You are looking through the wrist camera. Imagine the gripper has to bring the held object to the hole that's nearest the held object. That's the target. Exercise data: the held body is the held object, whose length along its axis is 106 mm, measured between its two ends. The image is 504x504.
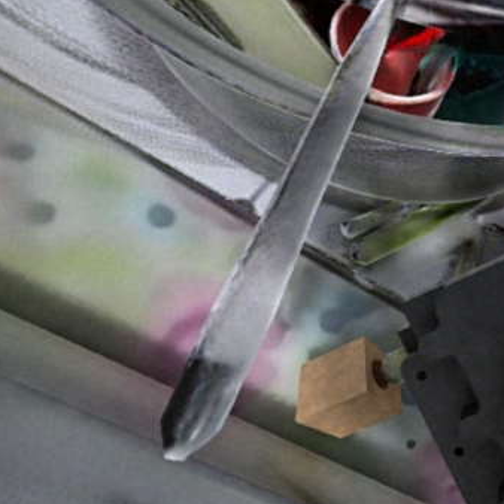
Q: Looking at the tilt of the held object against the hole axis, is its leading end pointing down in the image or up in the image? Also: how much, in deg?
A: 0°
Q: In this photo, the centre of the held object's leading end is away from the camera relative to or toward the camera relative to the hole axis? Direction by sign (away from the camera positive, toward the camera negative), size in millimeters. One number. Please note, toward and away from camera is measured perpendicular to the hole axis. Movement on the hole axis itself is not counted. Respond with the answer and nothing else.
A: 1.6
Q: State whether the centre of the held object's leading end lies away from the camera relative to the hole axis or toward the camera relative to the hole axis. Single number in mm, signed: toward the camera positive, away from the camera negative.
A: -1.6
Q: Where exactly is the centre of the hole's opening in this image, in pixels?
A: (380, 373)
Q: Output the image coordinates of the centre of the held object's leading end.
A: (383, 372)
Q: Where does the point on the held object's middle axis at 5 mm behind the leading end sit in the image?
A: (392, 368)
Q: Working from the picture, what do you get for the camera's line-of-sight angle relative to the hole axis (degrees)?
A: 64°
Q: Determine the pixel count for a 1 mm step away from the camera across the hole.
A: 0.9
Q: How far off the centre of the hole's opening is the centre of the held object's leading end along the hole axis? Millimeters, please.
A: 1.3 mm
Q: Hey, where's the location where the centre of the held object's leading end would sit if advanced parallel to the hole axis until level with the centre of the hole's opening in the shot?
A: (381, 373)
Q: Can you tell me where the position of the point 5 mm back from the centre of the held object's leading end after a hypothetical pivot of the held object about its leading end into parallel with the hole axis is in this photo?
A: (392, 368)
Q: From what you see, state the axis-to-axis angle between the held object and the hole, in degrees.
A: 1°
